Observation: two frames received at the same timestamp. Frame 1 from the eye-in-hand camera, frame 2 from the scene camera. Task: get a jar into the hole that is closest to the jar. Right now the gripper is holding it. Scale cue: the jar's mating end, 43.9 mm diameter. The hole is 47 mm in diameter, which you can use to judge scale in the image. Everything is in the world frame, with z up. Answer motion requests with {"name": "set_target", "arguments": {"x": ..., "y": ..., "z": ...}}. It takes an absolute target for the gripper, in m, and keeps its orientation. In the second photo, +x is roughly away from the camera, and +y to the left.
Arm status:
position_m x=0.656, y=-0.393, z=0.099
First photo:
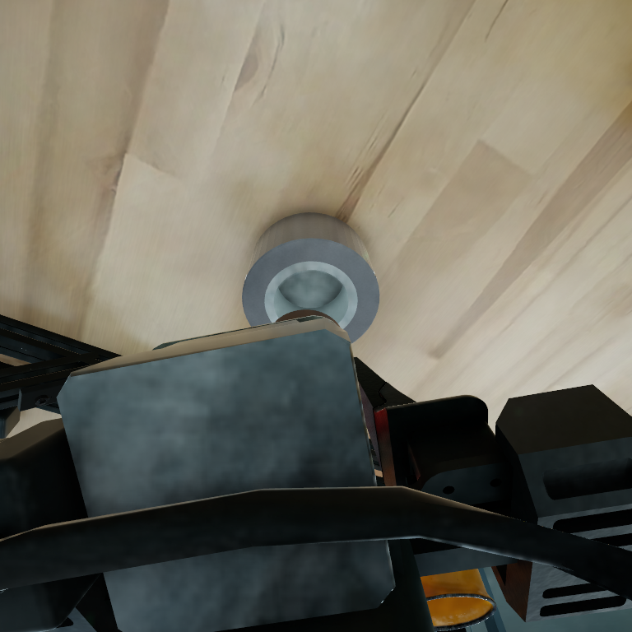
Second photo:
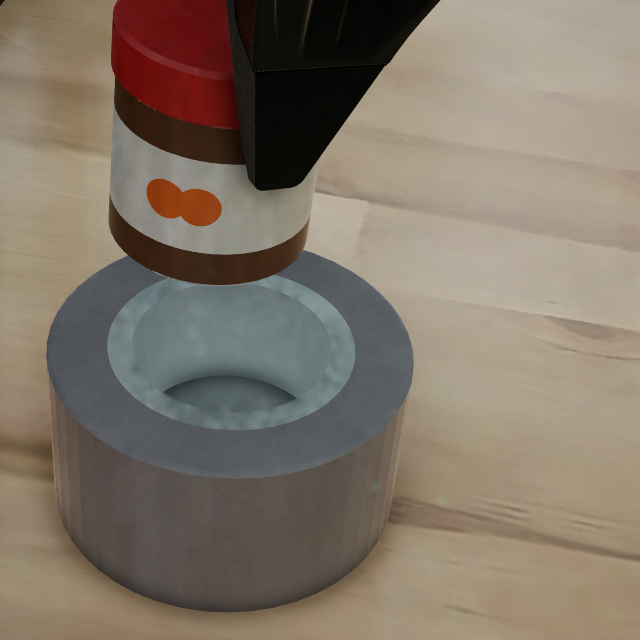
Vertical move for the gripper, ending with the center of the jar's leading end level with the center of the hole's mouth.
{"name": "set_target", "arguments": {"x": 0.656, "y": -0.393, "z": 0.068}}
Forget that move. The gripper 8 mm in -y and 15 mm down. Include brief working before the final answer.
Now at x=0.656, y=-0.393, z=0.099
Move by x=0.000, y=-0.008, z=-0.015
x: 0.656 + 0.000 = 0.656
y: -0.393 - 0.008 = -0.401
z: 0.099 - 0.015 = 0.084
Final answer: {"name": "set_target", "arguments": {"x": 0.656, "y": -0.401, "z": 0.084}}
